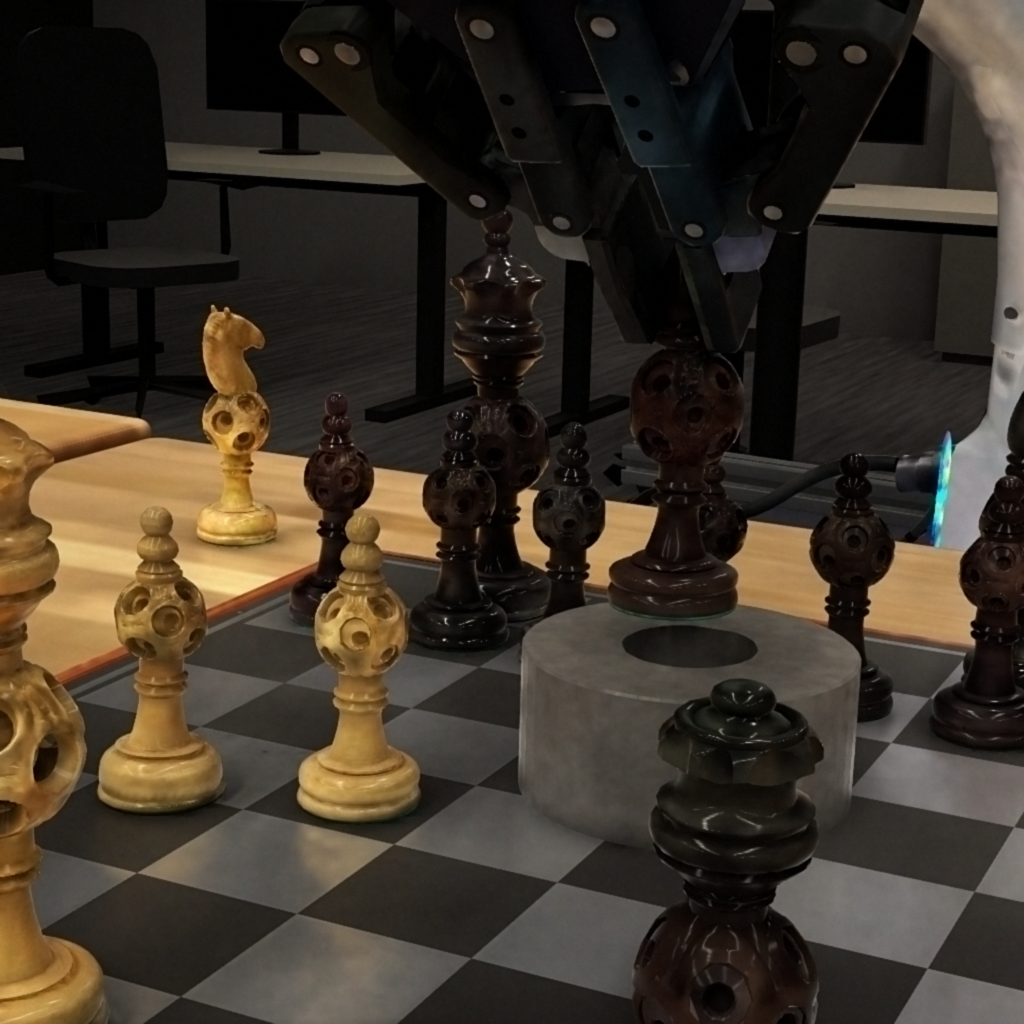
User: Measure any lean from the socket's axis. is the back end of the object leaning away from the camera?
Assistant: yes

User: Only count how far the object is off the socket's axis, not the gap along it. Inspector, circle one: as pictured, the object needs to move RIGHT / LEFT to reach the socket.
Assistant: Right

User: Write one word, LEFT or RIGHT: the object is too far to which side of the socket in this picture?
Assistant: LEFT
